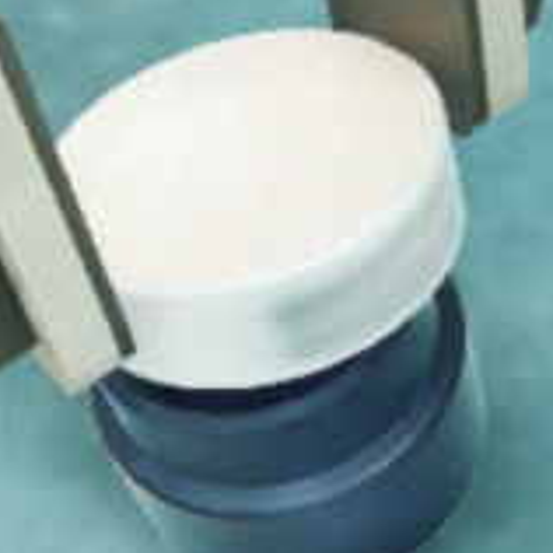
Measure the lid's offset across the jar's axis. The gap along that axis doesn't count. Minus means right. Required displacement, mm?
3.1 mm

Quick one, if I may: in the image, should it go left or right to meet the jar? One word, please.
left

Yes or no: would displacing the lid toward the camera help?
Yes

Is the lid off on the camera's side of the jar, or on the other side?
the other side

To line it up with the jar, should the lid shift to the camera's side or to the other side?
the camera's side

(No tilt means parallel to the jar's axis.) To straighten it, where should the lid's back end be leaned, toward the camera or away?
It should be leaned toward the camera.

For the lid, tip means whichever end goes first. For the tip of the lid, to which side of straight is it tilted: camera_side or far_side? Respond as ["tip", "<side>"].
["tip", "camera_side"]

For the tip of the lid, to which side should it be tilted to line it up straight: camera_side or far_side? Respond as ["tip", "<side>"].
["tip", "far_side"]
